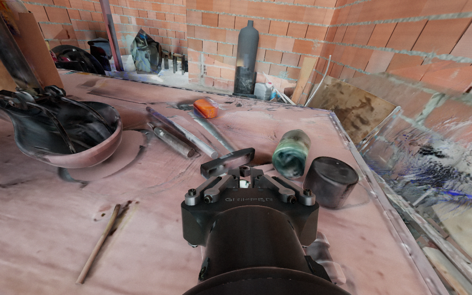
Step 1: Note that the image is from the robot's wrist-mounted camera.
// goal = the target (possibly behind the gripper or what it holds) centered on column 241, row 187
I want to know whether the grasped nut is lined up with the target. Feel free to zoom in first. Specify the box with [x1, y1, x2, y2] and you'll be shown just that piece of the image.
[190, 130, 290, 230]
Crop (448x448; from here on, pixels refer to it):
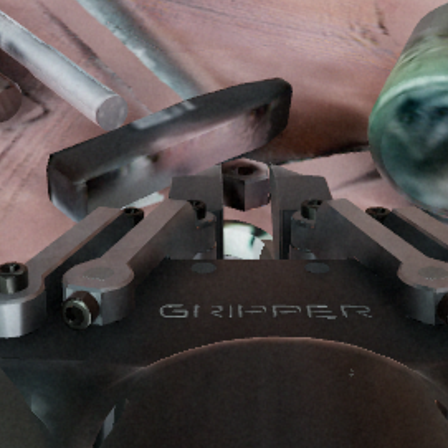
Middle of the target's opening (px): [232, 258]
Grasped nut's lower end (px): [243, 199]
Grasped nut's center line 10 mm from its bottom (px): [243, 168]
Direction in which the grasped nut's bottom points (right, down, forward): [0.01, 0.93, 0.36]
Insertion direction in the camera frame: [-0.11, 0.83, 0.55]
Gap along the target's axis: 28.9 mm
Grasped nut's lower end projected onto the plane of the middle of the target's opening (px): [231, 268]
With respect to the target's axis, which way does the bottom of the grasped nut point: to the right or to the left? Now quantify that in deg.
Right, 9 degrees
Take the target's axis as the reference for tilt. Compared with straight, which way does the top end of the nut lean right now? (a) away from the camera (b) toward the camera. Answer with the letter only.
a
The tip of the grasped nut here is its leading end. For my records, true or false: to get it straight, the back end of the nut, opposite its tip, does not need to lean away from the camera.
True
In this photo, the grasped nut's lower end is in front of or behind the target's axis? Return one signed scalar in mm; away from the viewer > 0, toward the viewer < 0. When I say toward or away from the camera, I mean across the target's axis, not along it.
-4.6
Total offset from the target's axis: 4.6 mm
